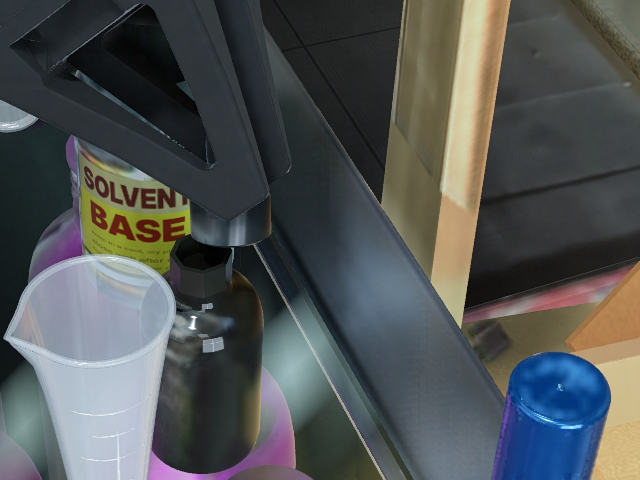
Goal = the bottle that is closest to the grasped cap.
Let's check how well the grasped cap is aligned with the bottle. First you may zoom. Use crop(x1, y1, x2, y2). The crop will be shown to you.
crop(140, 150, 350, 360)
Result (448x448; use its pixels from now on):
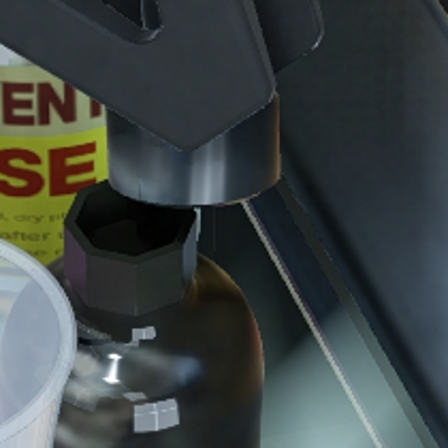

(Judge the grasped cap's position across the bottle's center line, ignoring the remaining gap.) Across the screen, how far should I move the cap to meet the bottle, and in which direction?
8 mm to the left

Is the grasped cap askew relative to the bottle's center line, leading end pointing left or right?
Right

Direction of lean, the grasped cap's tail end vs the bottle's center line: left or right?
Left

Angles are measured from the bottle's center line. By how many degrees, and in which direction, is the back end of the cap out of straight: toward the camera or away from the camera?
23°, away from the camera

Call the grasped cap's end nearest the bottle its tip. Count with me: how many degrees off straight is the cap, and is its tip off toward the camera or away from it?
23 degrees, toward the camera.

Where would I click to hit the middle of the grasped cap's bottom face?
(194, 183)

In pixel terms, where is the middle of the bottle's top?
(130, 218)

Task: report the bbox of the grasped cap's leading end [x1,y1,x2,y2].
[108, 154, 280, 212]

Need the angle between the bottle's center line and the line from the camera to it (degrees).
47

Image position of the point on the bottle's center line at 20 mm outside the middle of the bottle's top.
(129, 101)

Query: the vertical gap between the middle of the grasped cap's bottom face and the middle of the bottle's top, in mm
6

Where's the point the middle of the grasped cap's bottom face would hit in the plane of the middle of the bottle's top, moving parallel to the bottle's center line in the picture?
(194, 216)
